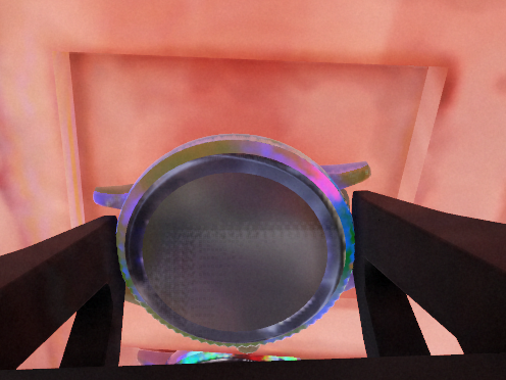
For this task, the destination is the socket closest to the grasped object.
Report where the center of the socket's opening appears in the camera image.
[238, 189]
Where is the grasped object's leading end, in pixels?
[235, 226]
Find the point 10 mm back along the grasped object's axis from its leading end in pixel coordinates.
[234, 253]
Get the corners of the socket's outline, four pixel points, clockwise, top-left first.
[47, 49], [449, 65], [390, 302], [76, 283]
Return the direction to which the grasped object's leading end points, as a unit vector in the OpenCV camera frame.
[0.08, -0.46, 0.88]
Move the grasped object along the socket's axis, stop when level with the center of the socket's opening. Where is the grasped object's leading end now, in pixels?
[236, 203]
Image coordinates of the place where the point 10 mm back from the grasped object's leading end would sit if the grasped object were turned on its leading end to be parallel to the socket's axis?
[233, 262]
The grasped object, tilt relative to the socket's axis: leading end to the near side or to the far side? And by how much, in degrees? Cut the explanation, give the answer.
11 degrees to the far side
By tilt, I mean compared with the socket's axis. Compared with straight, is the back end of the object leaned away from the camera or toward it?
Toward the camera
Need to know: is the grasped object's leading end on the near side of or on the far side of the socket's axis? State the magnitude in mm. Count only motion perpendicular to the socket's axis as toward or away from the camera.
3.5 mm to the far side
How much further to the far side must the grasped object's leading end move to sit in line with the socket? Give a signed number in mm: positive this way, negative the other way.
-3.5
